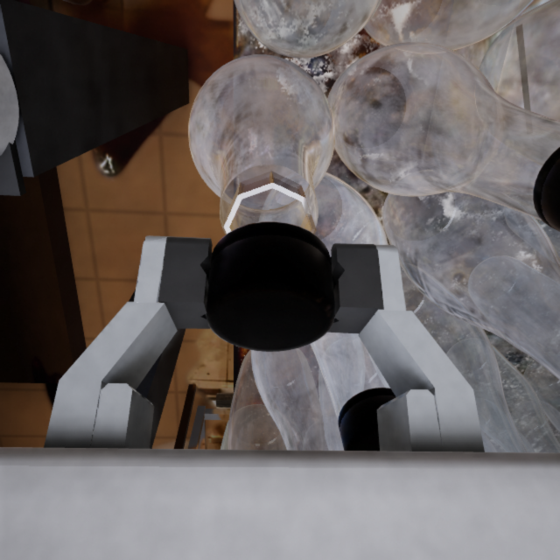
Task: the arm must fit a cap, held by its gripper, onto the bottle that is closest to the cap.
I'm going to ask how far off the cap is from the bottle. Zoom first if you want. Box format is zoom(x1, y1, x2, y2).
zoom(150, 140, 360, 350)
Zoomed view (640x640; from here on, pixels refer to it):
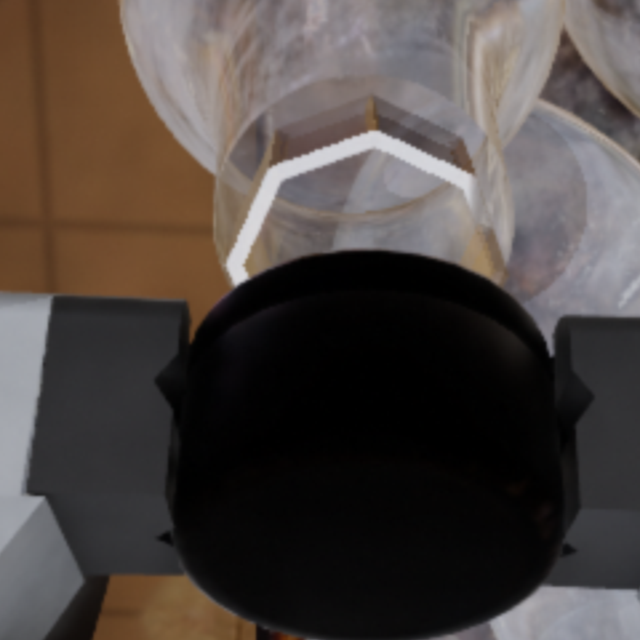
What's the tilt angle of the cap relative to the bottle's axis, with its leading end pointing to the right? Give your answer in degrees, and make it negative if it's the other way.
3
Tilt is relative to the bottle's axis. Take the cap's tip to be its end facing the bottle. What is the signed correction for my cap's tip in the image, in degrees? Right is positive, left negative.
-3°
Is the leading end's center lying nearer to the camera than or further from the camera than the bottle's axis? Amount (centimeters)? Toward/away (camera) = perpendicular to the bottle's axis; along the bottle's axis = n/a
further, 0.60 cm
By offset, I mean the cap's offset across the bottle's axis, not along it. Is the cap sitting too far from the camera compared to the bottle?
Yes
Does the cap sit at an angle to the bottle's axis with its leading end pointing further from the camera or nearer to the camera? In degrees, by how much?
nearer, 26°
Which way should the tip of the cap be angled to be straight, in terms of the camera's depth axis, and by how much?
Away from the camera, 26°
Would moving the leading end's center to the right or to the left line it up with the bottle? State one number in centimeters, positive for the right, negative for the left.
0.05
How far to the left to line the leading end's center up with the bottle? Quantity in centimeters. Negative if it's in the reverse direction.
-0.05
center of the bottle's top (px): (368, 270)
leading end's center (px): (369, 377)
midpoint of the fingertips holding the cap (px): (372, 327)
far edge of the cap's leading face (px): (379, 482)
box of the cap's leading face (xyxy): [188, 246, 549, 482]
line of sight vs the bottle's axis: 19°
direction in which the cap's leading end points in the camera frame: [-0.01, -0.79, 0.62]
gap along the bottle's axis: 0.95 cm
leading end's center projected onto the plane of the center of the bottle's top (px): (366, 334)
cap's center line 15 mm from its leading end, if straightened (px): (374, 461)
